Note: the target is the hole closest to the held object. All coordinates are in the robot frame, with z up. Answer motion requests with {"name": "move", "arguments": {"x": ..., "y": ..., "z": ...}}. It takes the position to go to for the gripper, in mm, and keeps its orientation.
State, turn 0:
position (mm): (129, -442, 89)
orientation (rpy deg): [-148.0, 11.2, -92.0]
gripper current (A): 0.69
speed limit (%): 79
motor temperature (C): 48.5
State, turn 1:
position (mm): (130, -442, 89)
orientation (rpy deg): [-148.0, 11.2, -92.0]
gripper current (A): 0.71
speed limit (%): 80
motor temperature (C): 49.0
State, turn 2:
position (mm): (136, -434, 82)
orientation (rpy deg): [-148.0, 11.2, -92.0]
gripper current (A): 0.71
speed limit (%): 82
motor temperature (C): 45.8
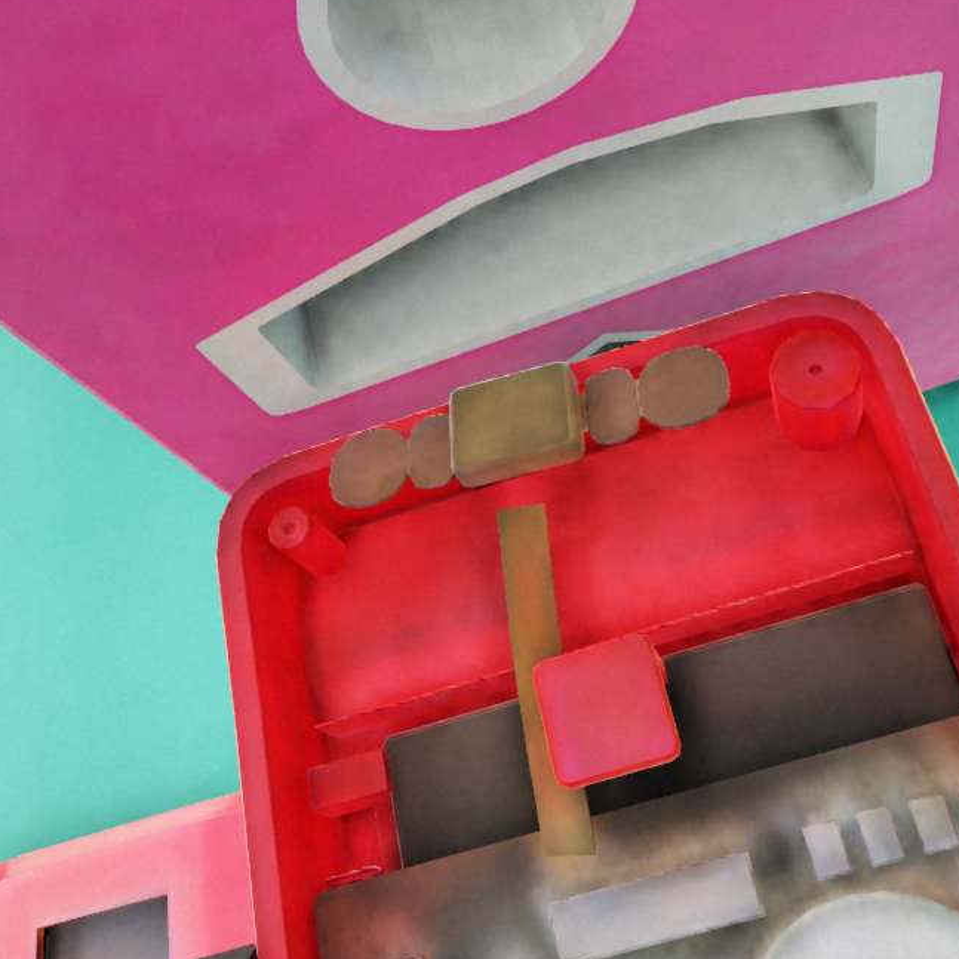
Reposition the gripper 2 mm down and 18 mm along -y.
{"name": "move", "arguments": {"x": 136, "y": -452, "z": 80}}
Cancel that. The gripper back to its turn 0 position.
{"name": "move", "arguments": {"x": 129, "y": -442, "z": 89}}
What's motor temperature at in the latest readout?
45.8 C
